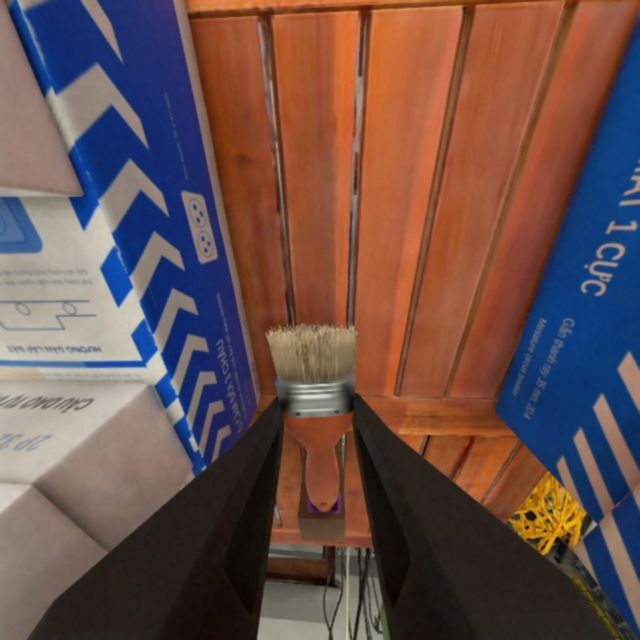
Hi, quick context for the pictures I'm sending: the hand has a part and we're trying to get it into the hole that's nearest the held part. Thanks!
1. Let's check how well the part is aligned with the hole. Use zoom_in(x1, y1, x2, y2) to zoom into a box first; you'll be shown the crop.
zoom_in(280, 430, 380, 530)
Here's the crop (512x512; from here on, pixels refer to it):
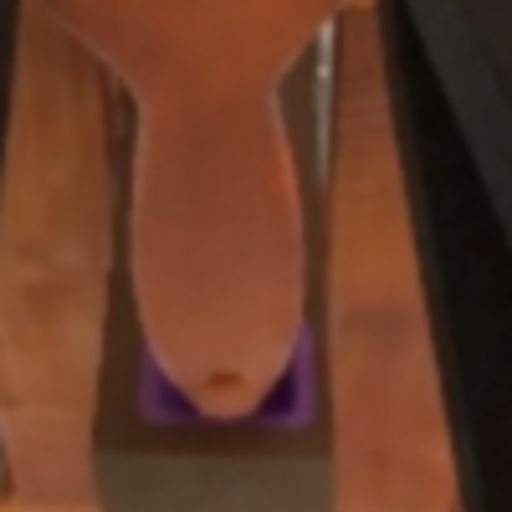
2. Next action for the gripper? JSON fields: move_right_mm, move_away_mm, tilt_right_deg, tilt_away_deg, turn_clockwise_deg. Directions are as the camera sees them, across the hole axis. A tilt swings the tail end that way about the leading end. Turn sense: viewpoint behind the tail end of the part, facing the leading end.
{"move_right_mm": 0.1, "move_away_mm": 3.1, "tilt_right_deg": 0, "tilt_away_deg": 4, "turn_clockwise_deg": 4}
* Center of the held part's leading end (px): (227, 388)
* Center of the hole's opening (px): (227, 368)
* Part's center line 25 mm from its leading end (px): (222, 312)
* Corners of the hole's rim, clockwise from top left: (161, 323), (294, 327), (297, 416), (155, 411)
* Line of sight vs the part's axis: 18°
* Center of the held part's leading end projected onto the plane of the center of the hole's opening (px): (228, 393)
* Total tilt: 4°
